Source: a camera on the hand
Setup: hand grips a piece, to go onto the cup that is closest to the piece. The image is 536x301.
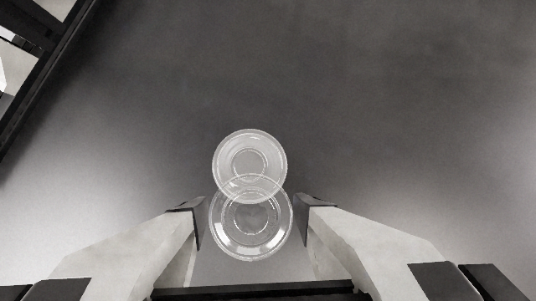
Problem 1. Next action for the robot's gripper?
Tilt the piece's back end 8 deg toward the bottom of the picture, pivoting on its leading end. Shift the piece 0.5 mm left and 27.9 mm toward the top of the picture. Then guide it straight on.
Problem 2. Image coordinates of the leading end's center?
(251, 215)
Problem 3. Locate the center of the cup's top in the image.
(250, 166)
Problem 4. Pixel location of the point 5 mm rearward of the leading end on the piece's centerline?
(251, 216)
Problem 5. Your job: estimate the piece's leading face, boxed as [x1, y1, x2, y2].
[208, 173, 292, 260]
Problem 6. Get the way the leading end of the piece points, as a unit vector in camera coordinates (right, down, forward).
[-0.06, 0.18, 0.98]
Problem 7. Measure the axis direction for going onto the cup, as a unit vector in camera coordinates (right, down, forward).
[-0.08, 0.04, 1.00]
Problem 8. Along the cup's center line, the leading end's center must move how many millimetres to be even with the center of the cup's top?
Unclear from nearly end-on: probably 0 to 18 mm. A look from the side would help.
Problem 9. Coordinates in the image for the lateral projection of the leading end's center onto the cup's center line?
(250, 166)
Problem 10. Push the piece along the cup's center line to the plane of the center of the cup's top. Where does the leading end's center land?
(250, 214)
